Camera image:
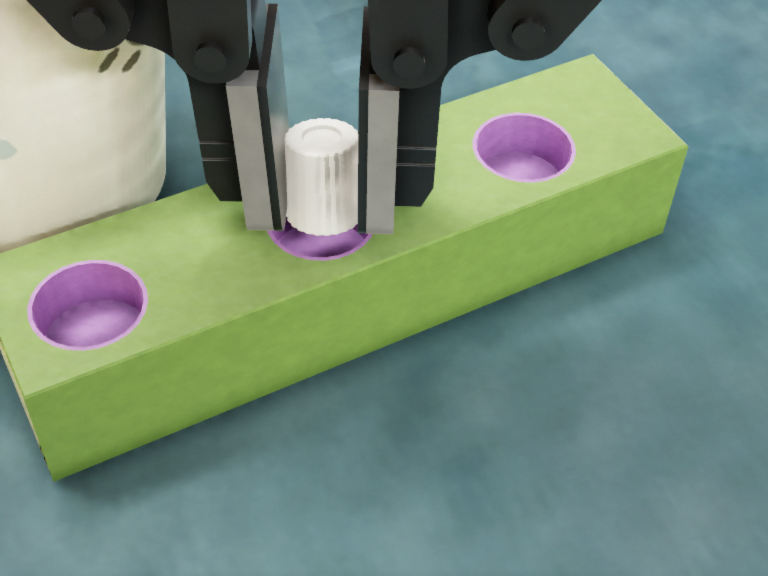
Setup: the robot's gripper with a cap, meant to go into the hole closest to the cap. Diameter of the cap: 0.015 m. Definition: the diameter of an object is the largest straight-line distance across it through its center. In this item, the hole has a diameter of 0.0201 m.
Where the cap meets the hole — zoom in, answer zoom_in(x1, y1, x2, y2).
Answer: zoom_in(210, 90, 420, 300)
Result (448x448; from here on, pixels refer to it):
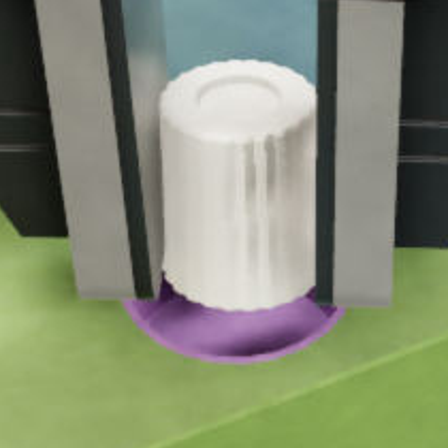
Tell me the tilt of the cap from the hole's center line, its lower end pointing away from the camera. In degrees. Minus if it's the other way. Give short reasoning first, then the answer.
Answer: Lower end at [244, 266]
10 mm back along its center line: [241, 173]
If it were straight, that would be at [243, 187]
The difference has a component of 15.2 px away from the camera
At about 7.74 px/mm, that's 15.2 / 7.74 = 2.0 mm
Its tail end leans asin(2.0 / 10) = 12° that way, so its lower end points toward the camera
Answer: -12
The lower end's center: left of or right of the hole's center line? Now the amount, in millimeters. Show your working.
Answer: Lower end at [244, 266], hole at [236, 276]
Gap along the axis ≈ 1.8 mm
Pushed straight in, it lands at [244, 280]
Its miss has a component of 8.1 px right
Scale that way ≈ 10.81 px/mm
Offset = 8.1 / 10.81 = 0.7 mm
Answer: Right, 0.7 mm
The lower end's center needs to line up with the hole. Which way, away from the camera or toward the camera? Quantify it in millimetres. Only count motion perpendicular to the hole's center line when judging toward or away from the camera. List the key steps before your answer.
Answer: Lower end at [244, 266], hole at [236, 276]
Gap along the axis ≈ 1.8 mm
Pushed straight in, it lands at [244, 280]
Its miss has a component of 3.5 px toward the camera
Scale that way ≈ 7.74 px/mm
Offset = 3.5 / 7.74 = 0.5 mm
Answer: Away, 0.5 mm
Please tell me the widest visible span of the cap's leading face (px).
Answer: 165 px
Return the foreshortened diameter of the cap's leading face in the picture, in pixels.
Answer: 92 px
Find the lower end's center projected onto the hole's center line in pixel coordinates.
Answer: [236, 263]
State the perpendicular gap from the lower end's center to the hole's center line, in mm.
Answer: 0.9 mm
